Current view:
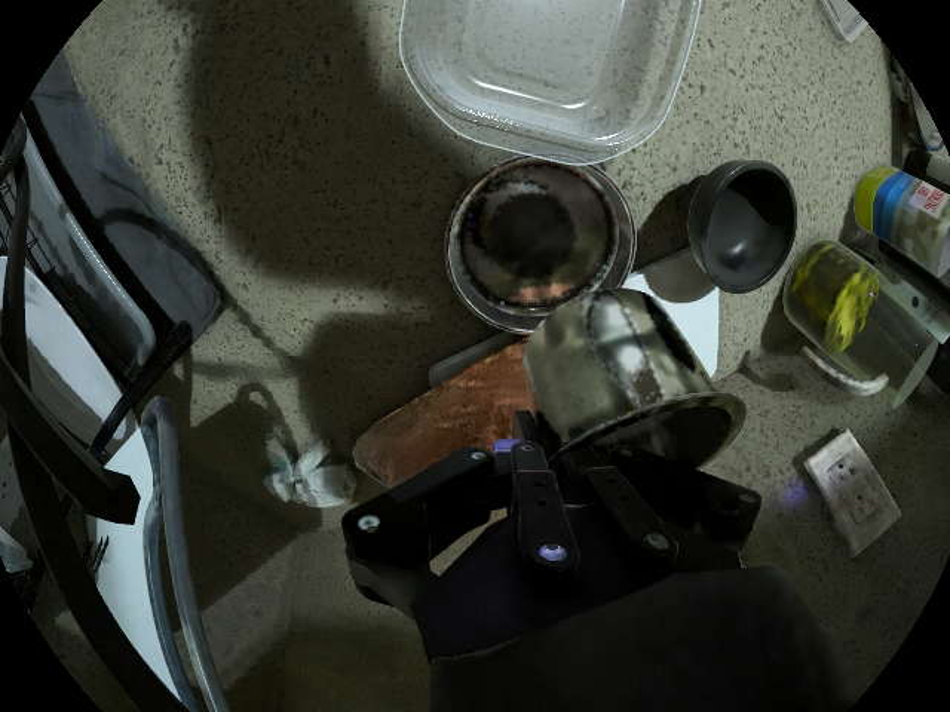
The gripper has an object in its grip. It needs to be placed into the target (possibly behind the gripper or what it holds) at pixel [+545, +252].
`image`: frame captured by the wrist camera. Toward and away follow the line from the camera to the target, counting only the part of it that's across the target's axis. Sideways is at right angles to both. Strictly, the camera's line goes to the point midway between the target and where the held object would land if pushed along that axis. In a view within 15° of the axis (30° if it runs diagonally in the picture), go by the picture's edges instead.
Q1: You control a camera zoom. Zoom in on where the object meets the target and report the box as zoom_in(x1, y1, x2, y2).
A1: zoom_in(250, 40, 760, 550)
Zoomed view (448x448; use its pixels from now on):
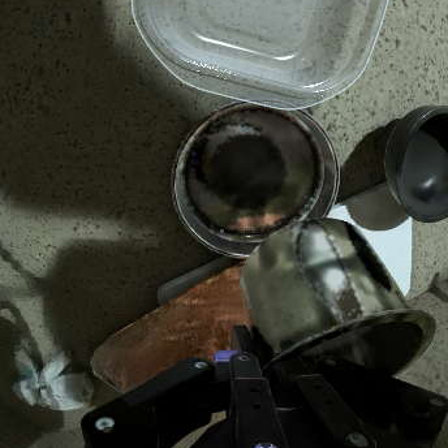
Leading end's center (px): [306, 270]
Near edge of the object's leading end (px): [279, 226]
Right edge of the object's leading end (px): [364, 241]
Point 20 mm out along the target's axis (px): [266, 196]
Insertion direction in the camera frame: [-0.05, -0.61, 0.79]
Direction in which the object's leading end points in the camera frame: [-0.06, -0.71, 0.70]
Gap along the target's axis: 69 mm
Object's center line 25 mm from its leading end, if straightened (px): [319, 296]
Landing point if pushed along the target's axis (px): [277, 220]
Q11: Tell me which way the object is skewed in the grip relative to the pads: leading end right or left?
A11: Left
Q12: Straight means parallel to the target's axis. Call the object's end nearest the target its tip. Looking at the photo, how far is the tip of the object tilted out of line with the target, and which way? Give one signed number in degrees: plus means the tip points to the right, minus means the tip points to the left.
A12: 4°
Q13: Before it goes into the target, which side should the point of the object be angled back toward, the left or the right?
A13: It should be angled back toward the left.
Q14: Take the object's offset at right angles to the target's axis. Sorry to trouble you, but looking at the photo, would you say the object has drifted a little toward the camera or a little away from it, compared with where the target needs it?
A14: away
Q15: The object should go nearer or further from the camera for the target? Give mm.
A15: Nearer, 35 mm.
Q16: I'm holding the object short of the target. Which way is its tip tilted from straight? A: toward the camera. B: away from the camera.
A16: A
